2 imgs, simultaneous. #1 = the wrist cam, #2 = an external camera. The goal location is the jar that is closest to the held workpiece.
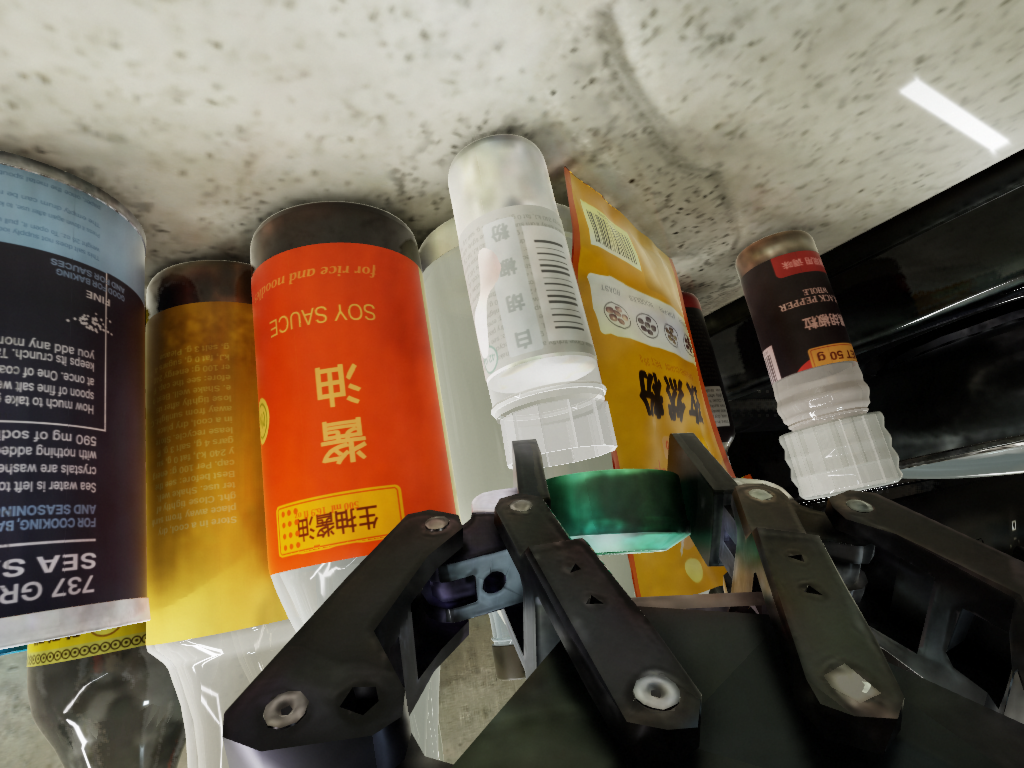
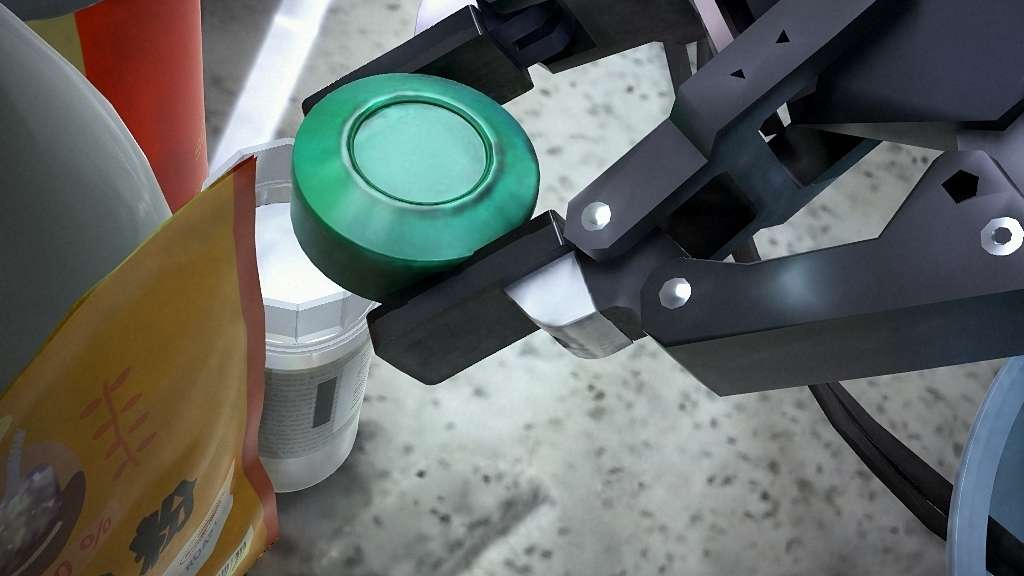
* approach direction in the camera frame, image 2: [-0.15, 0.44, 0.89]
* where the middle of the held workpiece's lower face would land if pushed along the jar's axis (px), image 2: (401, 245)
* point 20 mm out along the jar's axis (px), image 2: (295, 164)
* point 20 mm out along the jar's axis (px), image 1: (574, 521)
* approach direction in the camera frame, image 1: [-0.17, -0.95, 0.28]
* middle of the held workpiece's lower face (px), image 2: (406, 216)
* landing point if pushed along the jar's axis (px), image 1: (597, 443)
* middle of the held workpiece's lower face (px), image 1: (606, 481)
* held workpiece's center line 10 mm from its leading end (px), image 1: (609, 517)
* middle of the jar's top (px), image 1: (561, 458)
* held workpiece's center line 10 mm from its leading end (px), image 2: (412, 181)
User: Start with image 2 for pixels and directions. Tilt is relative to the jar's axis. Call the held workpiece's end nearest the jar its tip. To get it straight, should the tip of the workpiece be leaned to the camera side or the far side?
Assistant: Lean it 8° to the far side.
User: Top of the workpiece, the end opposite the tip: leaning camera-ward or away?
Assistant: Away
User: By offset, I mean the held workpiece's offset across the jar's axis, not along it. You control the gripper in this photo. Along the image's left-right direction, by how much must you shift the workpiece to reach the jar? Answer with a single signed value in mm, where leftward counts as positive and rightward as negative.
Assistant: +20 mm
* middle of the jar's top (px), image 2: (292, 220)
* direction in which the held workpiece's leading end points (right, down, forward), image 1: [-0.04, -0.95, 0.32]
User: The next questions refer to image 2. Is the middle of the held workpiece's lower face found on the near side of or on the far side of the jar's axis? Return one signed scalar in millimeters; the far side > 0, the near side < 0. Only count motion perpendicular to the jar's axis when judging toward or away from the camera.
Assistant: -2
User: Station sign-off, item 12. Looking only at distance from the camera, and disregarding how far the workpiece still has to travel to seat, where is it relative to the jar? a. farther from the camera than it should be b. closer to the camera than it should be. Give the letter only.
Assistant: b
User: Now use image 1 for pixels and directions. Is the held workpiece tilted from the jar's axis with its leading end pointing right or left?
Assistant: right
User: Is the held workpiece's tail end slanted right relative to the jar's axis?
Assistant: no
